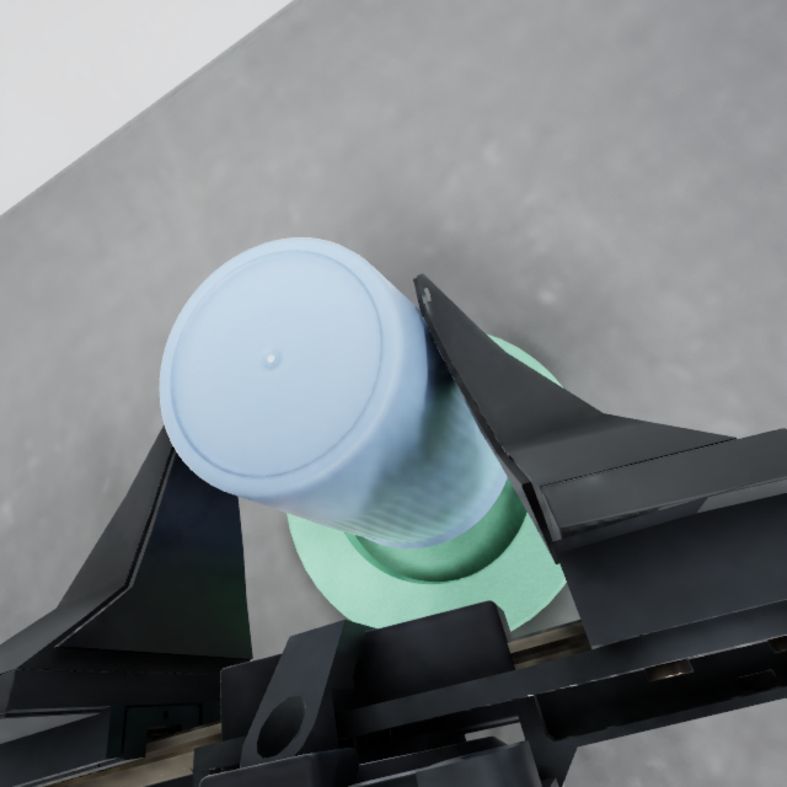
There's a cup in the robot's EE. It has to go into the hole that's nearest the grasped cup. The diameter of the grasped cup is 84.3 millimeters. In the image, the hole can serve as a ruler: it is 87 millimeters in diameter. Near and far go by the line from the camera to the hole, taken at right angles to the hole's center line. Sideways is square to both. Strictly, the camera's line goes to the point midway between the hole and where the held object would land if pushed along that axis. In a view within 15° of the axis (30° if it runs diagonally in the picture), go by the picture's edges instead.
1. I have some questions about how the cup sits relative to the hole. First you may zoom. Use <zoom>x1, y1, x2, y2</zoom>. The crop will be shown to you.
<zoom>190, 250, 640, 700</zoom>
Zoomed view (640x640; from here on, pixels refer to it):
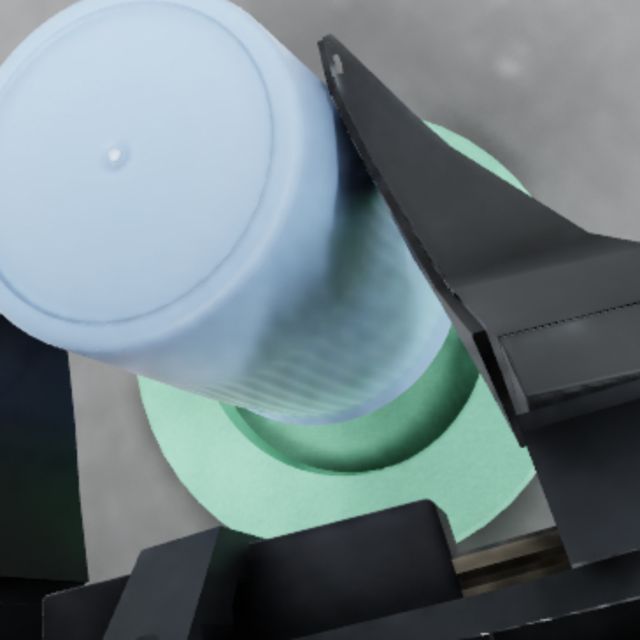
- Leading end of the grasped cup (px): (310, 272)
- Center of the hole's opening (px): (334, 319)
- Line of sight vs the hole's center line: 15°
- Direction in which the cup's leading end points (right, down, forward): [0.30, 0.26, 0.92]
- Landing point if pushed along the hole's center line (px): (320, 278)
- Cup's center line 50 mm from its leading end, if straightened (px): (249, 234)

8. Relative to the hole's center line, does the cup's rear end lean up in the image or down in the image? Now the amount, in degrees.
0°

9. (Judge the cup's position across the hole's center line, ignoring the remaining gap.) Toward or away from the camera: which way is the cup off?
Away from the camera

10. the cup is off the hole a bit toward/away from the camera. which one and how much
away, 9.8 mm

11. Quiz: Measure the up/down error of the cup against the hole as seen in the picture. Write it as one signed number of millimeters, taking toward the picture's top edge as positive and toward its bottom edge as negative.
+8.7 mm

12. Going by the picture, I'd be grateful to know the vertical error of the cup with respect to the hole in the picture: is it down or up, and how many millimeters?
Up, 8.7 mm
